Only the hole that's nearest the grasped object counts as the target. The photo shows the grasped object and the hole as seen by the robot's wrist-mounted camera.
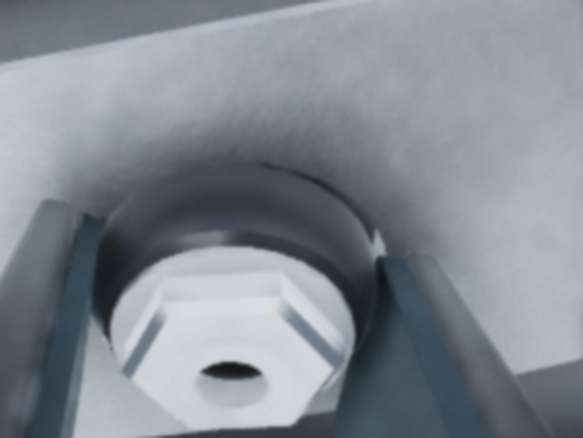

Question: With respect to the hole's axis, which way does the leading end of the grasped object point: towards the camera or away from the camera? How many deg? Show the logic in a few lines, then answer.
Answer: If it were straight, the grasped object would be seen about 42° from end-on
It's seen about 44° from end-on
Its tail end leans 44 - 42 = 2° away from the camera, so its leading end points towards the camera
Final answer: towards, 2°
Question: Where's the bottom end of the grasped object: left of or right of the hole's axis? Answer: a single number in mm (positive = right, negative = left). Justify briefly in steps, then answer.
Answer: Leading end at x=234, y=276, hole at x=239, y=283
Gap along the axis ≈ 4.0 mm
Pushed straight in, it lands at x=233, y=251
Its miss has a component of 4.7 px left
Scale that way ≈ 9.09 px/mm
Offset = 4.7 / 9.09 = 0.5 mm
Final answer: -0.5
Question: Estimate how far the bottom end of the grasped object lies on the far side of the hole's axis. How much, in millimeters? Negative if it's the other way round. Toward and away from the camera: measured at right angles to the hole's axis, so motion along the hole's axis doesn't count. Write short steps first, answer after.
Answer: Leading end at x=234, y=276, hole at x=239, y=283
Gap along the axis ≈ 4.0 mm
Pushed straight in, it lands at x=233, y=251
Its miss has a component of 32.3 px towards the camera
Scale that way ≈ 6.73 px/mm
Offset = 32.3 / 6.73 = 4.8 mm
Final answer: -4.8
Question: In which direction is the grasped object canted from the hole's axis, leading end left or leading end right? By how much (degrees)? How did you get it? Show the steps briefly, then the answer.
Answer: Leading end at x=234, y=276
10 mm back along its center line: x=232, y=346
If it were straight, that would be at x=236, y=344
The difference has a component of 3.9 px left
At about 10.31 px/mm, that's 3.9 / 10.31 = 0.4 mm
Its tail end leans asin(0.4 / 10) = 2° that way, so its leading end points right
Final answer: right, 2°
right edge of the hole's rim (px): x=387, y=277
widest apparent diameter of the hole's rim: 298 px
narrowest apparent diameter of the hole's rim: 218 px
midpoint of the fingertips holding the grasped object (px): x=226, y=323
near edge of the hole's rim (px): x=235, y=162
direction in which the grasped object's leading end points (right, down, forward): [-0.02, -0.49, 0.87]
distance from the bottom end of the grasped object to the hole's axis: 4.8 mm
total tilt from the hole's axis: 3°
